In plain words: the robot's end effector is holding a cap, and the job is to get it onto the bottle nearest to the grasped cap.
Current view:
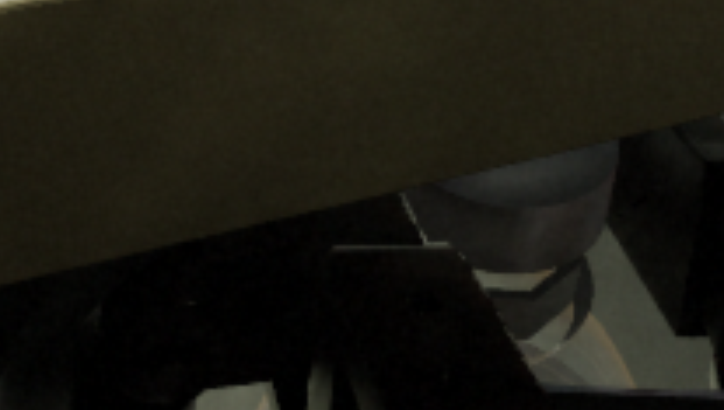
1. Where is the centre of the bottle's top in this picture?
[493, 230]
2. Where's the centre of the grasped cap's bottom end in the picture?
[496, 195]
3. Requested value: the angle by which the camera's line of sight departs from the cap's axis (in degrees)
48
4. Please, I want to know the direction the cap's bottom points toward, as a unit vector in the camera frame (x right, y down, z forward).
[0.00, 0.83, 0.56]
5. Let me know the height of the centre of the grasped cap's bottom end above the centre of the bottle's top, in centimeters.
0.10
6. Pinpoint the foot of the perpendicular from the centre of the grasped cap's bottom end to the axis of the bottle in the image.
[494, 225]
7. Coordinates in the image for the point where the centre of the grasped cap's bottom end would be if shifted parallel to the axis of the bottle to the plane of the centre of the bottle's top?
[495, 200]
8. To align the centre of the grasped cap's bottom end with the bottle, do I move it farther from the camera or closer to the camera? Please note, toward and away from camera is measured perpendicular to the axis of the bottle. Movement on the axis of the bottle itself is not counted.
closer
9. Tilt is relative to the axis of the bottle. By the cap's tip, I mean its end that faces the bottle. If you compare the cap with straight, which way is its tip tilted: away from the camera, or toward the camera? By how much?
Toward the camera, 4 degrees
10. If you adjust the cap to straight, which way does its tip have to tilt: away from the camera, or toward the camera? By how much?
Away from the camera, 4 degrees
